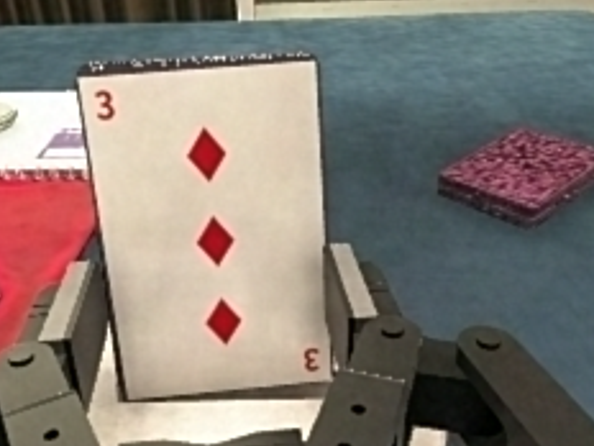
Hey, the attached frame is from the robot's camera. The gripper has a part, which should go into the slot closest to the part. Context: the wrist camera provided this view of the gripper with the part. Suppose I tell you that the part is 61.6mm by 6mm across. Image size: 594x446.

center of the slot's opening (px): (227, 388)
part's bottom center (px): (227, 387)
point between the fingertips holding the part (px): (214, 287)
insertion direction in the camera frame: [0.04, 0.86, 0.51]
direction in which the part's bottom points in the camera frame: [0.05, 0.95, 0.29]

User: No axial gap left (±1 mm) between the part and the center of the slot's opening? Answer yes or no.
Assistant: yes
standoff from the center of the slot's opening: 1 mm
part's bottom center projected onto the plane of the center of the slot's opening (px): (228, 388)

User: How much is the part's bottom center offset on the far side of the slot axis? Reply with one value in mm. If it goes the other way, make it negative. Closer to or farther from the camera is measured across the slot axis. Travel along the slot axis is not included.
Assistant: 0

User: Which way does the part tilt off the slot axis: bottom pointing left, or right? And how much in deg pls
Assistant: left, 1 degree

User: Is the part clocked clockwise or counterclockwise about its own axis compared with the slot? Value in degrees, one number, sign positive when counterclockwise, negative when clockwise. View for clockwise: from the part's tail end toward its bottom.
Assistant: +5

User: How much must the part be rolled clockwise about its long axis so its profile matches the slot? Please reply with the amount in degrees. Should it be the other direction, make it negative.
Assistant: +5

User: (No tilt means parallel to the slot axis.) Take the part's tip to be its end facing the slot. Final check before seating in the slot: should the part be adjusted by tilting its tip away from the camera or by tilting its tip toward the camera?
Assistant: It should be adjusted by tilting its tip 13° away from the camera.

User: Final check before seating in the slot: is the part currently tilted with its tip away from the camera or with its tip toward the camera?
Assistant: It is tilted with its tip 13° toward the camera.
